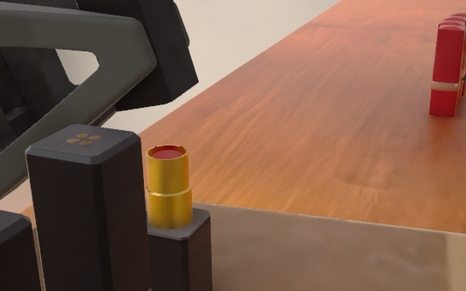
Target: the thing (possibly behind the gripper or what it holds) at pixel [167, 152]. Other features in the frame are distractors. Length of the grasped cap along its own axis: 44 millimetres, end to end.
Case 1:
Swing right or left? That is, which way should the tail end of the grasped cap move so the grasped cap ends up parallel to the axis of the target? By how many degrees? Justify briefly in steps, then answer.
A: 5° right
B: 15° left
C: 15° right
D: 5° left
Leading end at (157, 96)
20 mm back along its center line: (136, 33)
If it were straight, that would be at (154, 30)
The difference has a component of 17.9 px left
At about 3.42 px/mm, that's 17.9 / 3.42 = 5.2 mm
Its tail end leans asin(5.2 / 20) = 15° that way, so its leading end points right
=> C

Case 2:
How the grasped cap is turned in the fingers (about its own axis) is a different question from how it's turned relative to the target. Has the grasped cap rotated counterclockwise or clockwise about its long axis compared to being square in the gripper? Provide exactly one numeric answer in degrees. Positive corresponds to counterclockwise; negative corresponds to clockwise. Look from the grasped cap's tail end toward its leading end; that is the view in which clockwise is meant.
-2

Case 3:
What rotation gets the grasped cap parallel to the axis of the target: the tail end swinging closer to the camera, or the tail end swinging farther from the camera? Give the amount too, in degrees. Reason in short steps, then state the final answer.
If it were straight, the grasped cap would be seen about 74° from end-on
It's seen about 78° from end-on
Its tail end leans 78 - 74 = 4° farther from the camera, so its leading end points closer to the camera
=> 4° closer

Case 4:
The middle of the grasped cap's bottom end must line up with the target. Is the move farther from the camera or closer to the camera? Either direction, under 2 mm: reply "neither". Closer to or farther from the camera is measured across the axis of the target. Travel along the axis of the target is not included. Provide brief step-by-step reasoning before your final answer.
Leading end at (157, 96), target at (167, 152)
Gap along the axis ≈ 17.3 mm
Pushed straight on, it lands at (160, 148)
Its miss has a component of 3.7 px farther from the camera
Scale that way ≈ 1.13 px/mm
Offset = 3.7 / 1.13 = 3.3 mm
=> closer

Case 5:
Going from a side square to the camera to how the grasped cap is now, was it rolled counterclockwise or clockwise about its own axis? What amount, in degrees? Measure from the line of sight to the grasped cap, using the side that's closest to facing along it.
36° clockwise
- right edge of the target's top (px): (188, 151)
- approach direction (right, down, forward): [0.00, 0.92, 0.39]
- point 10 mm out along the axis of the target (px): (165, 121)
